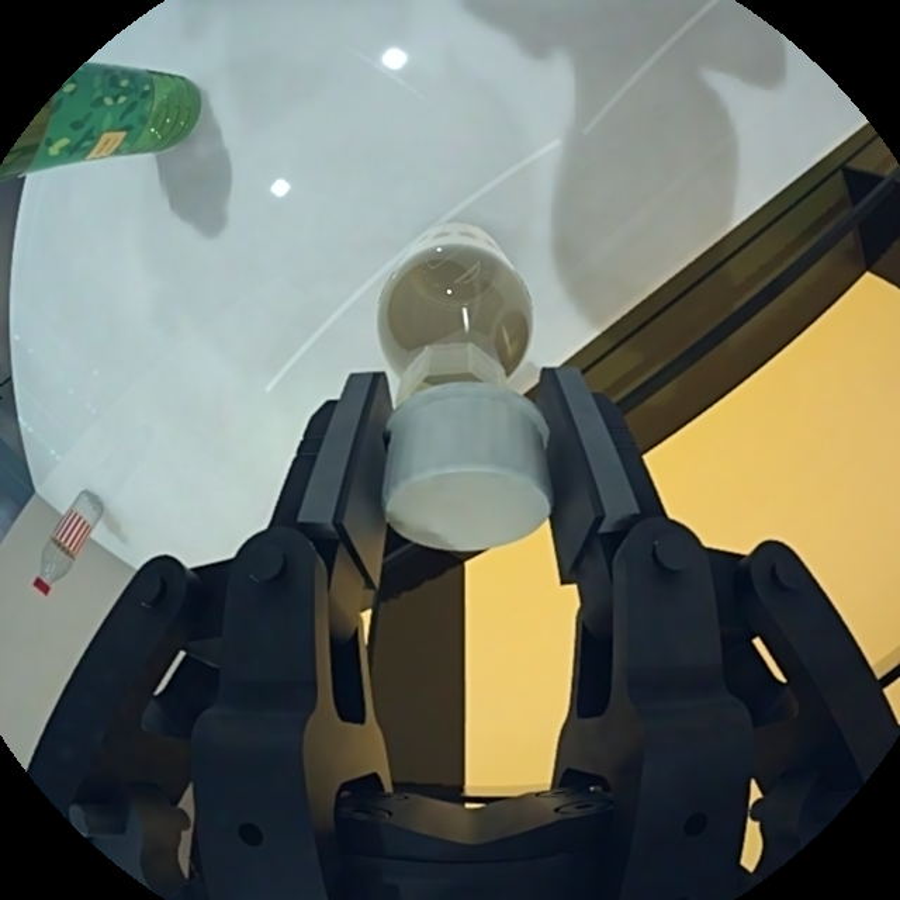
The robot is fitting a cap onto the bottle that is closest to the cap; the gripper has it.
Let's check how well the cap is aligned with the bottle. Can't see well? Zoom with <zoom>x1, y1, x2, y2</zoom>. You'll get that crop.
<zoom>340, 280, 620, 560</zoom>
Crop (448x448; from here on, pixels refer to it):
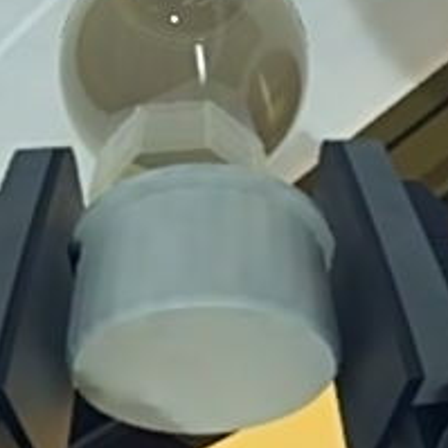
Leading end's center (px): [201, 265]
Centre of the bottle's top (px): [181, 221]
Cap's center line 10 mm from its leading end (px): [203, 334]
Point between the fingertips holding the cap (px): [200, 229]
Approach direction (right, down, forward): [0.02, -0.64, 0.77]
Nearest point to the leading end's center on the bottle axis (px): [180, 267]
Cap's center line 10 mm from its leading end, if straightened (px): [202, 323]
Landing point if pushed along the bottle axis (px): [199, 219]
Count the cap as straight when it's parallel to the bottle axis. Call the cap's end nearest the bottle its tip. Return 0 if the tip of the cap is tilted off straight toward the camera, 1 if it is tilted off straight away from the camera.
0
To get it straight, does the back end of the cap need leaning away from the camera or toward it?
Toward the camera
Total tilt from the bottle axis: 11°
